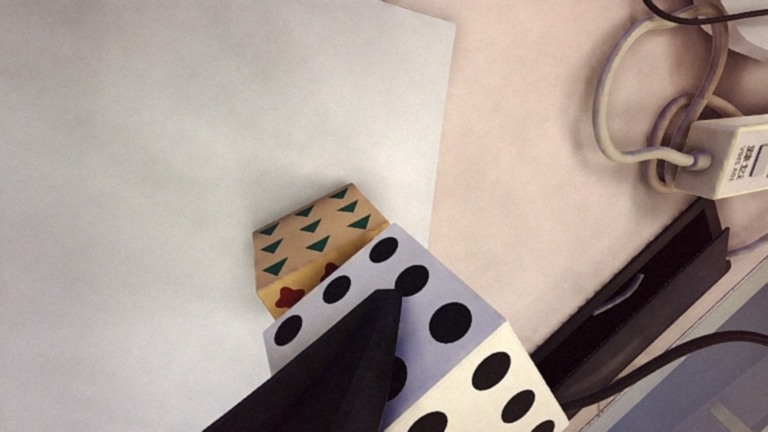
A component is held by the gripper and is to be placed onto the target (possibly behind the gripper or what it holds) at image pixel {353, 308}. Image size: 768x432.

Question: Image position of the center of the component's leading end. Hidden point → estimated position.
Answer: (372, 320)
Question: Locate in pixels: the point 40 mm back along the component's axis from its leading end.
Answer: (425, 403)
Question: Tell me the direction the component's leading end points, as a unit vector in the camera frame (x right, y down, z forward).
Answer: [-0.40, -0.36, 0.84]
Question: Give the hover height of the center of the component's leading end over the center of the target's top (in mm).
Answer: 16.6 mm
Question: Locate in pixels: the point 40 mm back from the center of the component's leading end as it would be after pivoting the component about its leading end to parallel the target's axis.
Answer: (416, 405)
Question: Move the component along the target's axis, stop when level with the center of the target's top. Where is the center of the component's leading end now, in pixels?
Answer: (360, 295)
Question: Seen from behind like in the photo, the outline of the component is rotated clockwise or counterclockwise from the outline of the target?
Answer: counterclockwise
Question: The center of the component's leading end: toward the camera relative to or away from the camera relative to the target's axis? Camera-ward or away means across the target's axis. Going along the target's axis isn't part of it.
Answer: toward
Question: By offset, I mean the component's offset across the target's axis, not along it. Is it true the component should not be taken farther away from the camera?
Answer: No
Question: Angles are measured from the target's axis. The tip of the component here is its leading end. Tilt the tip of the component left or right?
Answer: Right
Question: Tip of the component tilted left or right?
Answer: Left
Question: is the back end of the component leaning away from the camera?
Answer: yes
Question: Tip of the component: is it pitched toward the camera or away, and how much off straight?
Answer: Toward, 2°
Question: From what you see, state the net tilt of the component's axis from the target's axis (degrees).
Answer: 4°
